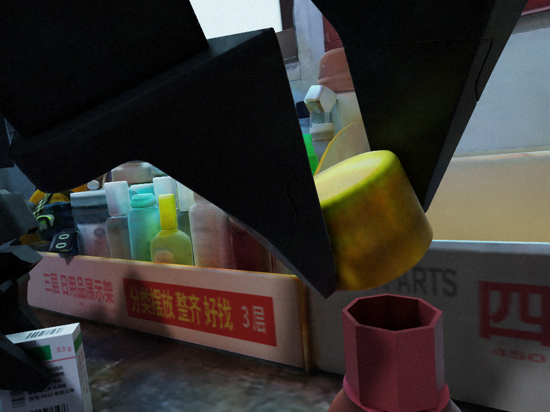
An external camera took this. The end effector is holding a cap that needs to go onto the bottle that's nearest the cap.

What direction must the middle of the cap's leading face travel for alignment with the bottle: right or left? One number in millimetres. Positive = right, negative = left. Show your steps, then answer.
Lower end at [375, 256], bottle at [390, 311]
Gap along the axis ≈ 17.7 mm
Pushed straight on, it lands at [378, 314]
Its miss has a component of 11.9 px left
Scale that way ≈ 3.51 px/mm
Offset = 11.9 / 3.51 = 3.4 mm
Answer: 3.4

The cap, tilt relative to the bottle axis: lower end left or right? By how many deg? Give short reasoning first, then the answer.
Lower end at [375, 256]
20 mm back along its center line: [344, 198]
If it were straight, that would be at [372, 187]
The difference has a component of 27.2 px left
At about 3.66 px/mm, that's 27.2 / 3.66 = 7.4 mm
Its top leans asin(7.4 / 20) = 22° that way, so its lower end points right
Answer: 22° right

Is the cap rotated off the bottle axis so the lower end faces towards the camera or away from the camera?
away
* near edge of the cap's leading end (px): [383, 288]
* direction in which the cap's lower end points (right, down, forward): [0.50, 0.83, 0.24]
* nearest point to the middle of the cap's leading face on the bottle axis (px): [387, 253]
